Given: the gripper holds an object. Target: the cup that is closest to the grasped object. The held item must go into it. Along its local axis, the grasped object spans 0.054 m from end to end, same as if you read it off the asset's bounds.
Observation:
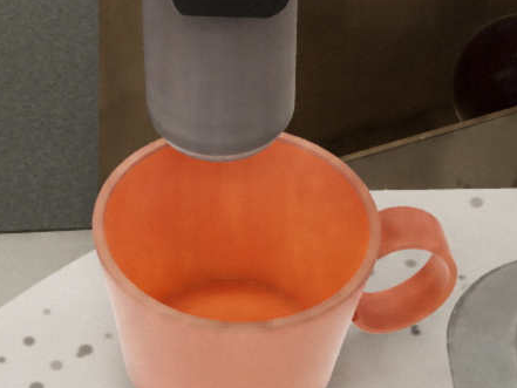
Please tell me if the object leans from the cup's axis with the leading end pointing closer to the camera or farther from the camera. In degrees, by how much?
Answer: Farther, 1°

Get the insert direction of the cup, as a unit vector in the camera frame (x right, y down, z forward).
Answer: [-0.02, 0.67, 0.75]

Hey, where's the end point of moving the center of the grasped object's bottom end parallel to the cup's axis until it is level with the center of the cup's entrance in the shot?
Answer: (214, 233)

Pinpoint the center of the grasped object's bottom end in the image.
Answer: (220, 118)

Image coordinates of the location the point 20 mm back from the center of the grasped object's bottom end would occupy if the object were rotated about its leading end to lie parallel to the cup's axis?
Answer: (224, 37)

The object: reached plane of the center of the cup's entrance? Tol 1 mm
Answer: No

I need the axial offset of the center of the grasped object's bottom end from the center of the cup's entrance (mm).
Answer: 31.0 mm

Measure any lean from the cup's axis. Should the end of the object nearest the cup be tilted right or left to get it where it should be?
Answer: left

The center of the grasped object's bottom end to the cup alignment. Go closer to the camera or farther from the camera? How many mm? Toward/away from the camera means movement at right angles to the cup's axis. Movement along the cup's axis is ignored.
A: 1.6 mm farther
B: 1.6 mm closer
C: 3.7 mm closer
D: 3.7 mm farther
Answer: D

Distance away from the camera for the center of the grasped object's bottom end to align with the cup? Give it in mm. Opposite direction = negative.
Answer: 3.7

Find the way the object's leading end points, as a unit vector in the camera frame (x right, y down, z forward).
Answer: [0.03, 0.66, 0.75]

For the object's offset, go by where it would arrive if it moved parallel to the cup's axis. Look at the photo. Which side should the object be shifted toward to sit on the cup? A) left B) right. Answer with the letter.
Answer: B

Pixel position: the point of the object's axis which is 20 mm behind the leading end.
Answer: (219, 37)

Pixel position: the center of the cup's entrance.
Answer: (236, 221)
